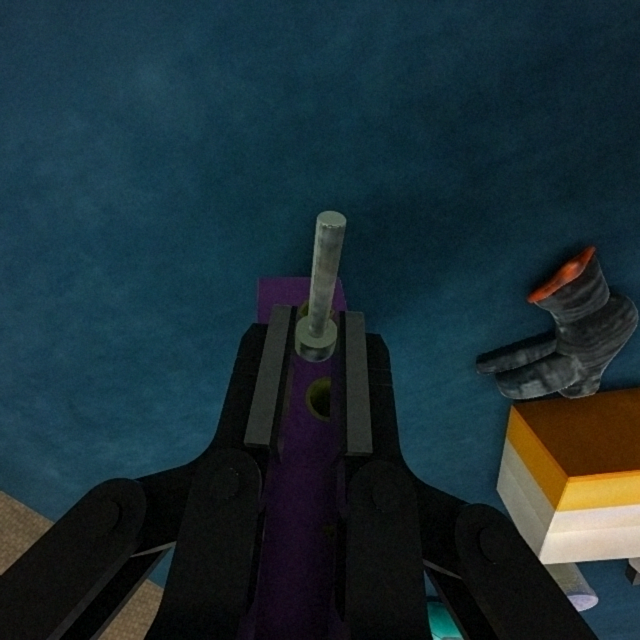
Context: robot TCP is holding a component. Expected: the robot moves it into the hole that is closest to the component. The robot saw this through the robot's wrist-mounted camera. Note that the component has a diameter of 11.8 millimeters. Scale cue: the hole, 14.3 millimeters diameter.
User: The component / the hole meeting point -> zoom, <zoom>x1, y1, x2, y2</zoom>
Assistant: <zoom>190, 190, 450, 450</zoom>
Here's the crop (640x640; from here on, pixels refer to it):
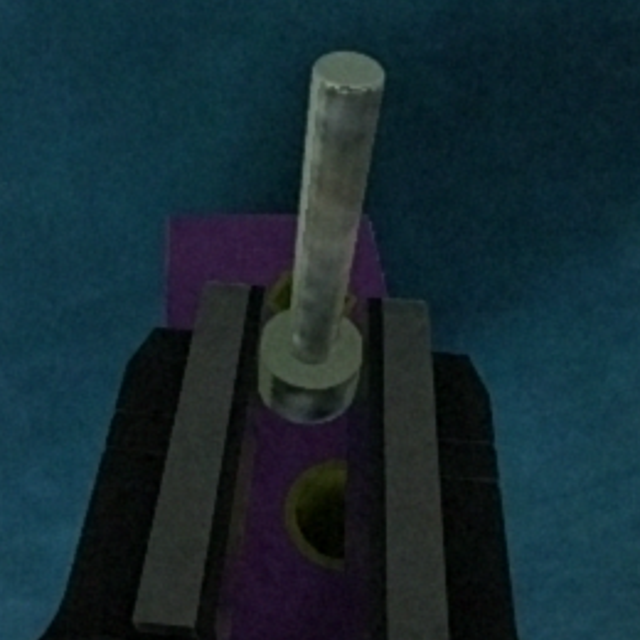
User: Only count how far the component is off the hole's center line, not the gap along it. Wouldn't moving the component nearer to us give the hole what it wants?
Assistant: Yes
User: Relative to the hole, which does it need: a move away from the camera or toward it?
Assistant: toward
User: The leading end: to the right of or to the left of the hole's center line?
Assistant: left
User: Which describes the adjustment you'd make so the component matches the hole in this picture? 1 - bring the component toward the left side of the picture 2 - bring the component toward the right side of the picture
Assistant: 2
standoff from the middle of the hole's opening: 30.1 mm
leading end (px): x=306, y=383
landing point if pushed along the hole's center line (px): x=290, y=495
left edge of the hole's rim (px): x=296, y=502
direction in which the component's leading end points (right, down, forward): [-0.09, 0.64, 0.76]
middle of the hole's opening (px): x=342, y=512
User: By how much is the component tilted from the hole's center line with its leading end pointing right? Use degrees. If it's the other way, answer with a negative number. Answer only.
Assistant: 0
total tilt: 0°
